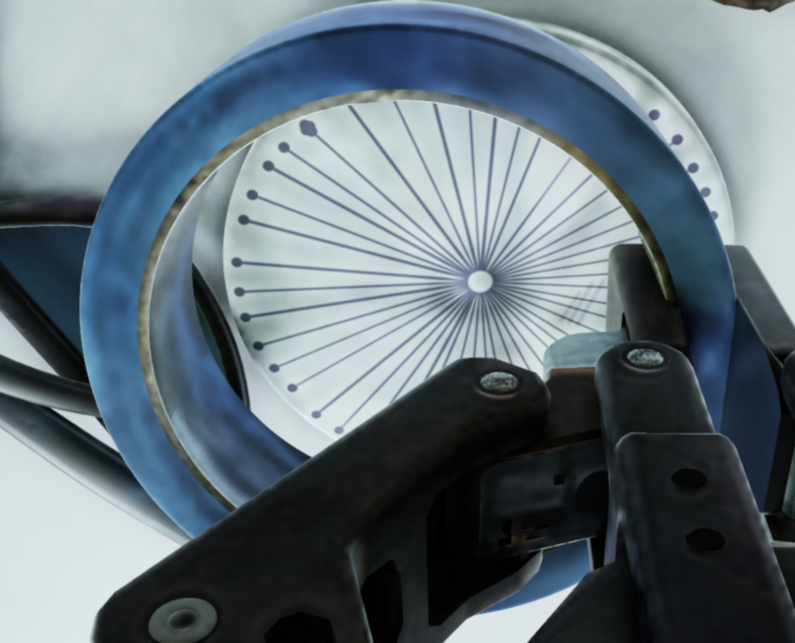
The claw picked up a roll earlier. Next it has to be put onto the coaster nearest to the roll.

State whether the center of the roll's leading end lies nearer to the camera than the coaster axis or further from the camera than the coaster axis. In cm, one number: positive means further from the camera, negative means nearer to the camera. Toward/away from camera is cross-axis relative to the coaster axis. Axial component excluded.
-1.60

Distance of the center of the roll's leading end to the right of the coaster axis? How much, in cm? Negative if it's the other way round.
-1.13

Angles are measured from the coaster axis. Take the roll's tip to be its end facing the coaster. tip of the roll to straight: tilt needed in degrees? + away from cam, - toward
-8°

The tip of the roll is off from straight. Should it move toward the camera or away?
toward
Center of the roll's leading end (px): (419, 294)
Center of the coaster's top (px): (481, 280)
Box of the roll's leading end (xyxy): [131, 2, 704, 529]
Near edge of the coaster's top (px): (474, 23)
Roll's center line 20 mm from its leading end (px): (413, 345)
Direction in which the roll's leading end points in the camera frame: [-0.01, -0.40, 0.91]
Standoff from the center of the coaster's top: 3.27 cm
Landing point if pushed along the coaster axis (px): (421, 210)
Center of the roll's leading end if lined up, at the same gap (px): (489, 371)
